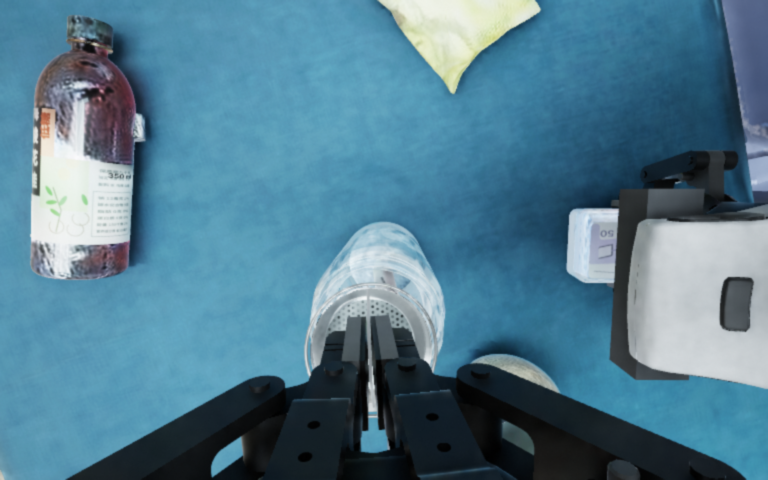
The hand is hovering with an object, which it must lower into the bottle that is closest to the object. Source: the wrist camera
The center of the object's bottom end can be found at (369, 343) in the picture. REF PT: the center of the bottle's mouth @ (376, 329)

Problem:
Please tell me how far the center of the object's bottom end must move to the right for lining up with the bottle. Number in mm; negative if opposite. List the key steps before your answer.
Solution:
Leading end at (369, 343), bottle at (376, 329)
Gap along the axis ≈ 12.8 mm
Pushed straight in, it lands at (370, 333)
Its miss has a component of 5.4 px to the left
Scale that way ≈ 2.28 px/mm
Offset = 5.4 / 2.28 = 2.4 mm
Final answer: 2.4
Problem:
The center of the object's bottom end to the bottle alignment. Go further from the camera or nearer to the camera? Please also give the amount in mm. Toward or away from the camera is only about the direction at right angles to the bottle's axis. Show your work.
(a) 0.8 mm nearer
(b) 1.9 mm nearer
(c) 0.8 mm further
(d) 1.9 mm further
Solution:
Leading end at (369, 343), bottle at (376, 329)
Gap along the axis ≈ 12.8 mm
Pushed straight in, it lands at (370, 333)
Its miss has a component of 4.2 px further from the camera
Scale that way ≈ 2.2 px/mm
Offset = 4.2 / 2.2 = 1.9 mm
Final answer: b
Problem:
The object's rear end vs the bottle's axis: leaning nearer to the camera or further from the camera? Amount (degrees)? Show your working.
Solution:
Leading end at (369, 343)
10 mm back along its center line: (371, 347)
If it were straight, that would be at (368, 352)
The difference has a component of 4.8 px nearer to the camera
At about 2.48 px/mm, that's 4.8 / 2.48 = 1.9 mm
Its rear end leans asin(1.9 / 10) = 11° that way, so its leading end points further from the camera
Final answer: nearer, 11°
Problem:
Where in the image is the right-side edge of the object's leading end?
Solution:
(422, 348)
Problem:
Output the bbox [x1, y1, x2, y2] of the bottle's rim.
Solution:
[315, 269, 437, 387]
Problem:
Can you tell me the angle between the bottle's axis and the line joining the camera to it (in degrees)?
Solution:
18°
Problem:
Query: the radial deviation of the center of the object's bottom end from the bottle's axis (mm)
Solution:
3.0 mm
